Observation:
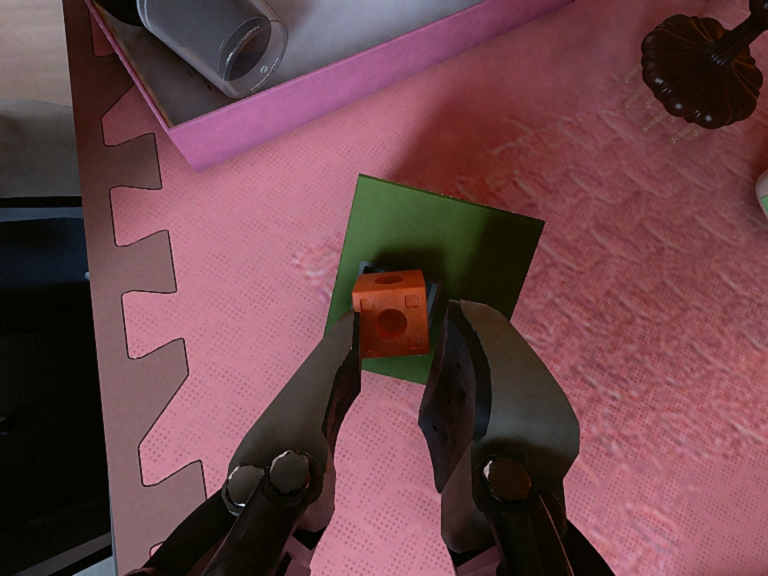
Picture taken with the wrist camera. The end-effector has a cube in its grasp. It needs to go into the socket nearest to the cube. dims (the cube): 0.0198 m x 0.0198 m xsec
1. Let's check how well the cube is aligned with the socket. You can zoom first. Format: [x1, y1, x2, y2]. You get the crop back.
[290, 150, 470, 330]
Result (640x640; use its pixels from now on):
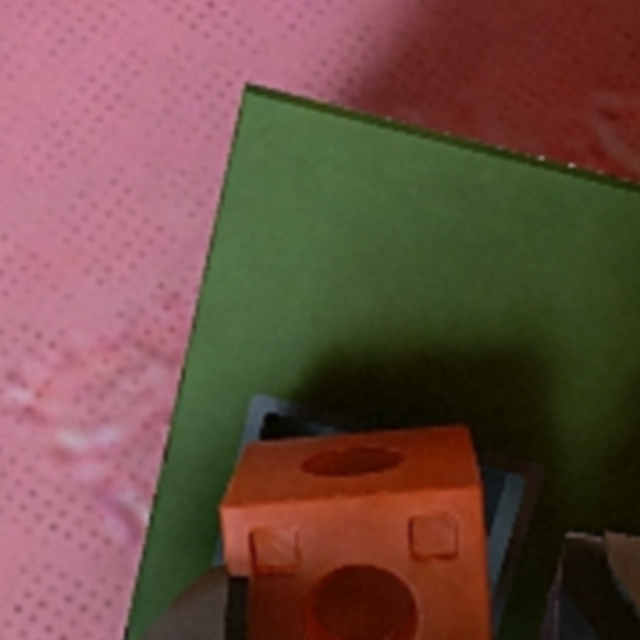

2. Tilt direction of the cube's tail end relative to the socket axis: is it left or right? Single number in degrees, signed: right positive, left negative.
0

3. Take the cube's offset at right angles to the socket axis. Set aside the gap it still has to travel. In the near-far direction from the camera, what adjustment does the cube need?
Move it farther from the camera.

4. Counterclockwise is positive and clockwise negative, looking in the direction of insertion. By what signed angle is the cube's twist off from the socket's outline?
+19°

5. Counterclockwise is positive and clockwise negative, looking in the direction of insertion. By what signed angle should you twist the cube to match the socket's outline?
-19°

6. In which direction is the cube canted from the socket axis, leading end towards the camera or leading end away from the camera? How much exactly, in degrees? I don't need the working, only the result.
1 degree towards

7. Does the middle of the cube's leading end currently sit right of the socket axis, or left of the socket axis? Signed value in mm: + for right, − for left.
0.0

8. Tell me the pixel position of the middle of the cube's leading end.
(365, 538)

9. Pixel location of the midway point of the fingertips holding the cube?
(377, 584)

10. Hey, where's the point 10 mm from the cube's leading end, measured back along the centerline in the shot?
(363, 575)

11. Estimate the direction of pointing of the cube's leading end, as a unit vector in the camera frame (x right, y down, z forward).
[0.04, -0.27, 0.96]

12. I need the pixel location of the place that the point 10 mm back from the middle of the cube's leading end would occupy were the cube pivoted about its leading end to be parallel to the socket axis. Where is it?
(363, 574)

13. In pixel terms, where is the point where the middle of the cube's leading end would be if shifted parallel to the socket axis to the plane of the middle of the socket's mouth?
(365, 536)

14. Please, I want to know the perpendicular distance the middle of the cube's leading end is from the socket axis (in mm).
3.1
